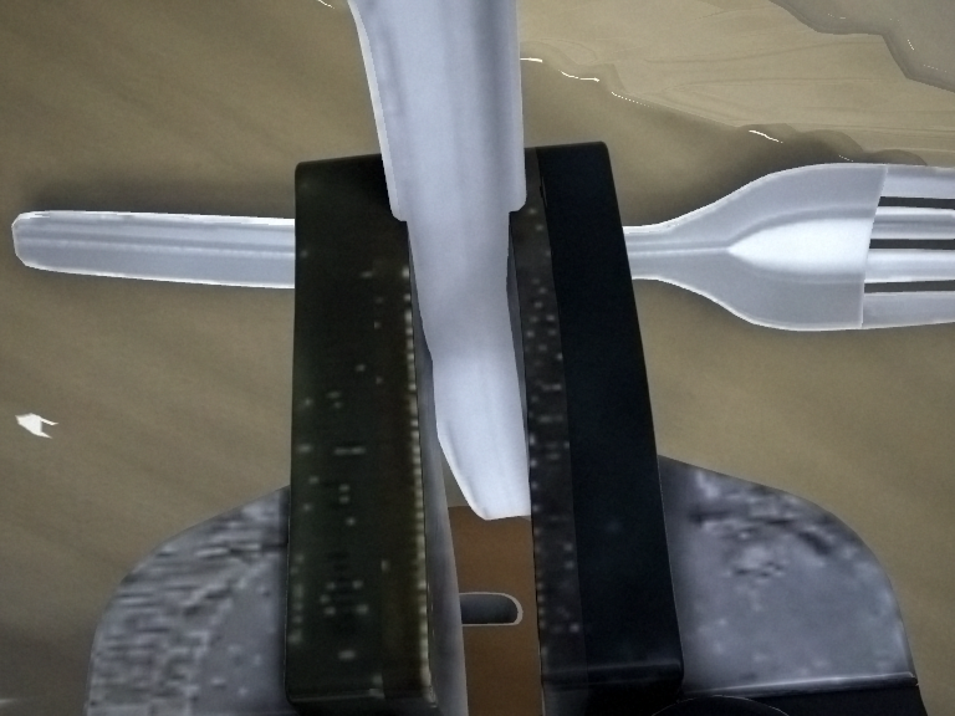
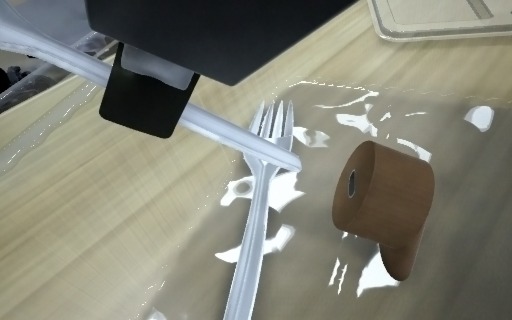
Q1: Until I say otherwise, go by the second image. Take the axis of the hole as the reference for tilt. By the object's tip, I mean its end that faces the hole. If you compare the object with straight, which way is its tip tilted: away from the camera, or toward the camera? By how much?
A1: Away from the camera, 21 degrees
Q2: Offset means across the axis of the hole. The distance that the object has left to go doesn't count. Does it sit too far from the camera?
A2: Yes.
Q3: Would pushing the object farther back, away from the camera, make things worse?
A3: Yes
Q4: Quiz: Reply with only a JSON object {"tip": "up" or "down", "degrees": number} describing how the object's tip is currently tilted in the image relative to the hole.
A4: {"tip": "down", "degrees": 3}
